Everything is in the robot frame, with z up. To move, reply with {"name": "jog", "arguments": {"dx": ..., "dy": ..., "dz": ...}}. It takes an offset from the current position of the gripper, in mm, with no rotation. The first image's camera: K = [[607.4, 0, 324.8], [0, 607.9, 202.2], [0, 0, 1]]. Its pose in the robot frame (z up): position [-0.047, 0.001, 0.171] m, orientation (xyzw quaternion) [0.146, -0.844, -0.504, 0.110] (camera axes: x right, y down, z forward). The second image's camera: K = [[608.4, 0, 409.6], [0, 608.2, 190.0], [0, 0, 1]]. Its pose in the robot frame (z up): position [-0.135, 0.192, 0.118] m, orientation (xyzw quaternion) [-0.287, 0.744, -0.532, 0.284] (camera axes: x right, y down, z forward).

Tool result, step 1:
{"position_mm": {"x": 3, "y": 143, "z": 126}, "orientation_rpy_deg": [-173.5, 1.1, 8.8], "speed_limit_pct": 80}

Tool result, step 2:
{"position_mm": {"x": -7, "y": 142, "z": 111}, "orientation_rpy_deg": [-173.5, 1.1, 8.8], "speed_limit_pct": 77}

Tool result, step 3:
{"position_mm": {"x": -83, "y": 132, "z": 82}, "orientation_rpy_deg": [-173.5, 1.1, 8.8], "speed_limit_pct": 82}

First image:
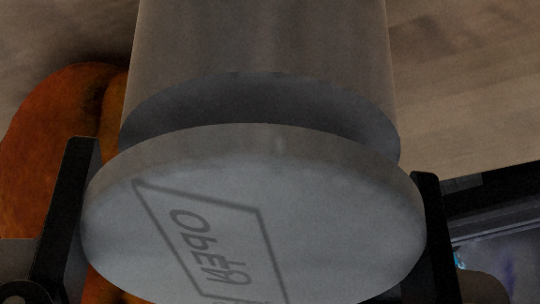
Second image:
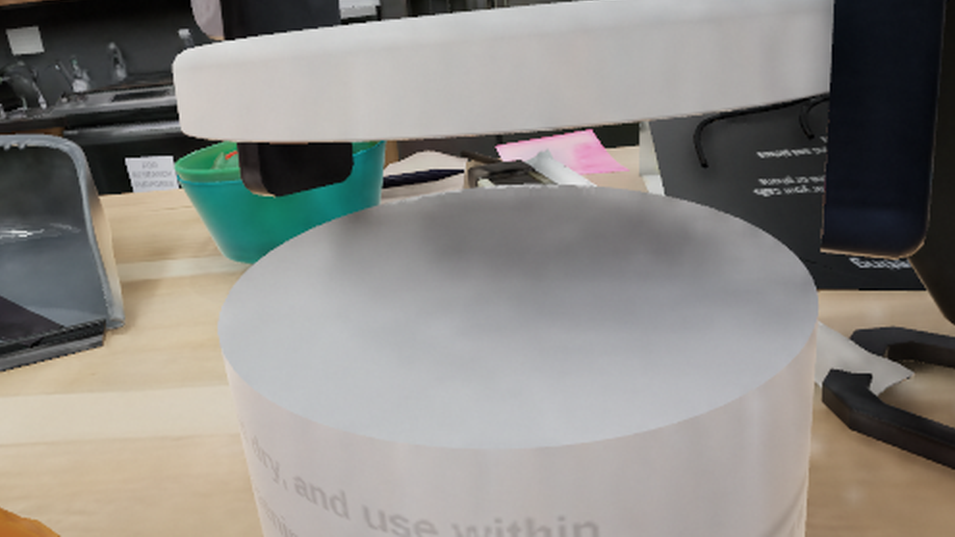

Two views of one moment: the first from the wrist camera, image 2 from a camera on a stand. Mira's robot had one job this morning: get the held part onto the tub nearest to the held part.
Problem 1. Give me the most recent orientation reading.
[-173.5, 1.1, 8.8]

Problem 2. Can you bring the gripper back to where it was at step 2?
{"name": "jog", "arguments": {"dx": 76, "dy": 10, "dz": 29}}

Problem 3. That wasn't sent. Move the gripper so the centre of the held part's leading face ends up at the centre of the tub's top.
{"name": "jog", "arguments": {"dx": -2, "dy": 5, "dz": -22}}

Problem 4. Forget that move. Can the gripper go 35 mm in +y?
{"name": "jog", "arguments": {"dx": 0, "dy": 35, "dz": 0}}
